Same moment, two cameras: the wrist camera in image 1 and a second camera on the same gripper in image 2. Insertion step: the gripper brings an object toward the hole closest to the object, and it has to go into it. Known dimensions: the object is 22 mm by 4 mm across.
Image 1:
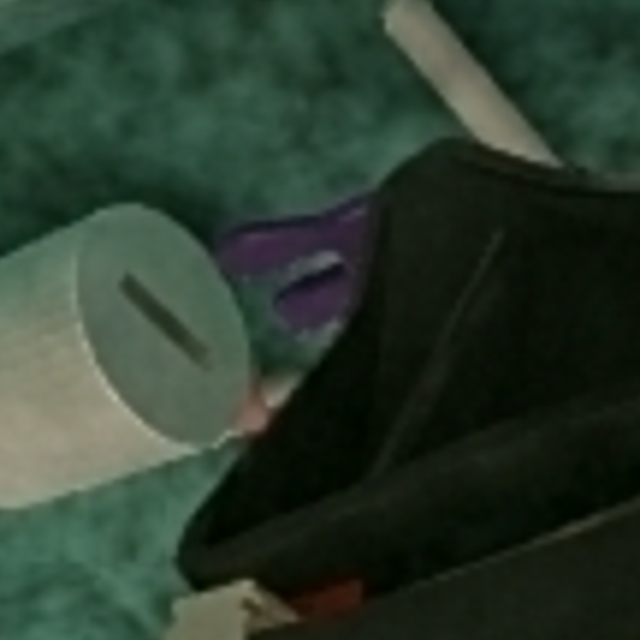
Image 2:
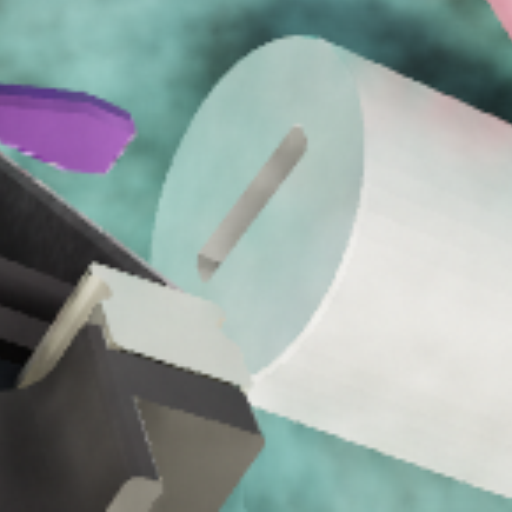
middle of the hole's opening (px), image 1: (168, 323)
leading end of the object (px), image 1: (253, 289)
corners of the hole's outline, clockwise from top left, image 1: (125, 268), (215, 355), (210, 376), (117, 289)
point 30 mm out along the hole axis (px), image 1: (312, 262)
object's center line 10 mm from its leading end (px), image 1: (307, 267)
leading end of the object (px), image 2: (85, 195)
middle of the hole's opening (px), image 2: (250, 203)
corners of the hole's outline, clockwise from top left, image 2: (298, 119), (310, 145), (203, 287), (193, 259)
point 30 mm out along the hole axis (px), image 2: (39, 117)
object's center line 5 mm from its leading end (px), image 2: (49, 179)
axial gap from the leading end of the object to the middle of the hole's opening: 22.6 mm
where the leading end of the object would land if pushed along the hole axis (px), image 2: (246, 259)
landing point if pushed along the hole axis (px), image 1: (145, 334)

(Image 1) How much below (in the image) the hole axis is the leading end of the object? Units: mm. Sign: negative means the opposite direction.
+0.3

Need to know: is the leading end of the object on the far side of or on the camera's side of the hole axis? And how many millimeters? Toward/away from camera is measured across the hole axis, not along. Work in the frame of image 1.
6.7 mm to the camera's side

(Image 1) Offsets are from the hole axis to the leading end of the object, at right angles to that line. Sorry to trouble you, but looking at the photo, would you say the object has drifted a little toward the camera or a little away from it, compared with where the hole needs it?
toward

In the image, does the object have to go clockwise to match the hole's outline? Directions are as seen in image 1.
Yes.

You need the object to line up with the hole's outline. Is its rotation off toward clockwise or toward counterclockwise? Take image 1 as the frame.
It's off toward counterclockwise.

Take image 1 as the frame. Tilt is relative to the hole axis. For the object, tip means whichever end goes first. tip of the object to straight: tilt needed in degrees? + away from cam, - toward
+2.0°

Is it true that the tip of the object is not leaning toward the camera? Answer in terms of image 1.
No
